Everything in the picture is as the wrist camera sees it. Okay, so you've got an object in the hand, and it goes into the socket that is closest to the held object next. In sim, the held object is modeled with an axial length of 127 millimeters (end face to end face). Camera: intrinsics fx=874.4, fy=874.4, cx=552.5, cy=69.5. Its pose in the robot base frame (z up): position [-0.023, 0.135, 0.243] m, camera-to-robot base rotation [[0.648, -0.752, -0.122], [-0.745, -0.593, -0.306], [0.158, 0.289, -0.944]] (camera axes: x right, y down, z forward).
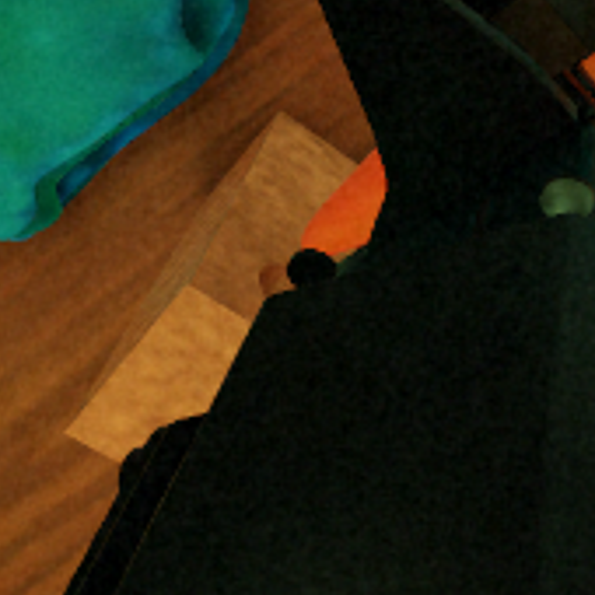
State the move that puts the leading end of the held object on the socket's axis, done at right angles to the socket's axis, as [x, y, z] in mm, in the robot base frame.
[0.0, -4.5, 3.4]
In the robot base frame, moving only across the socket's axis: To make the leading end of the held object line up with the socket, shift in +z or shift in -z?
+z
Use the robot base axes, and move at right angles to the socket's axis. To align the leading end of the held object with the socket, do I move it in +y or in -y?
-y
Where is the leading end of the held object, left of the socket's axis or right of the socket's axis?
left
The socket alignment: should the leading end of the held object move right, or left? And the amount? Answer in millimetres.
5.2 mm right
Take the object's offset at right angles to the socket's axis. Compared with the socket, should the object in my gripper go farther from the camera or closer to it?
It should go closer to the camera.
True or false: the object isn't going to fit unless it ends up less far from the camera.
True
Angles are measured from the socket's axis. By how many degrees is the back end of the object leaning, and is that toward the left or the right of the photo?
13°, toward the right.
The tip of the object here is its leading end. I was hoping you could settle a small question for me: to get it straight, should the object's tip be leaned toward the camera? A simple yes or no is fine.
Yes
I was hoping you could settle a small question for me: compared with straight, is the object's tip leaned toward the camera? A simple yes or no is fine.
No
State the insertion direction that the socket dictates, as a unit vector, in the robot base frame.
[-1.00, 0.00, 0.00]
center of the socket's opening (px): (298, 297)
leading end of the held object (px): (305, 249)
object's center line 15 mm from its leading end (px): (360, 210)
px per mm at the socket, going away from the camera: 2.5
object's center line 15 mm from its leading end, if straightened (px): (350, 196)
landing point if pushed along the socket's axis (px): (282, 277)
